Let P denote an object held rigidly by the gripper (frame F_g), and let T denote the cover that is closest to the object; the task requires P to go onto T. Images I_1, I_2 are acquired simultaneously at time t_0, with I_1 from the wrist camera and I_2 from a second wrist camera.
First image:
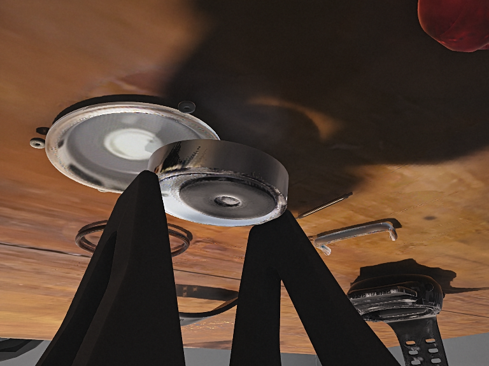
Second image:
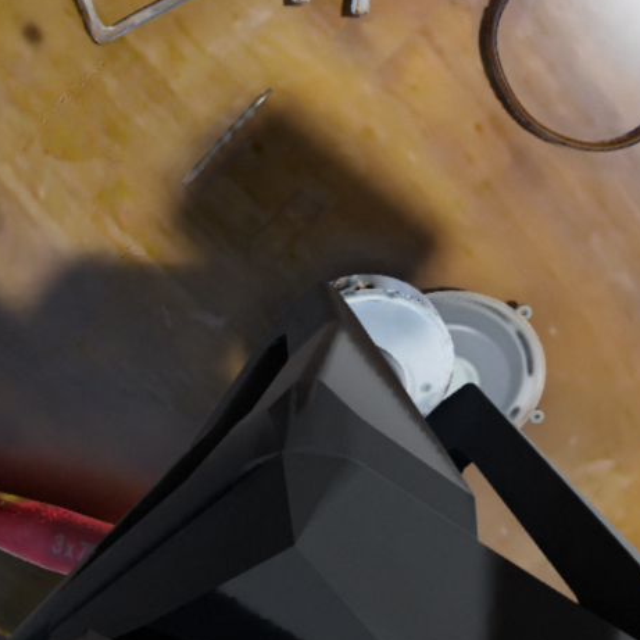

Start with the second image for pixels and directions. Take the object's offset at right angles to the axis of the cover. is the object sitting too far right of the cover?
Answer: no
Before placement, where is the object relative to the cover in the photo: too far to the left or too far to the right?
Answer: It's too far to the left.
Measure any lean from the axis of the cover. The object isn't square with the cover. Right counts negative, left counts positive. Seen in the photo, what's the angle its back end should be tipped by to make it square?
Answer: 7°
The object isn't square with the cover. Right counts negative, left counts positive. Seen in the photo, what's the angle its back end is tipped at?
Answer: -7°
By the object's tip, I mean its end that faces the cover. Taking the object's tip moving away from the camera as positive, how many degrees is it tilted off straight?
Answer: -3°
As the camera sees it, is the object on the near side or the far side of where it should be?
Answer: the near side
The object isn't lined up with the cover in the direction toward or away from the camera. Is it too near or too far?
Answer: Too near
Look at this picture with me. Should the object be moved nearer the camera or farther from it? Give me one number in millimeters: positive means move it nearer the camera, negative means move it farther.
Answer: -12.8 mm
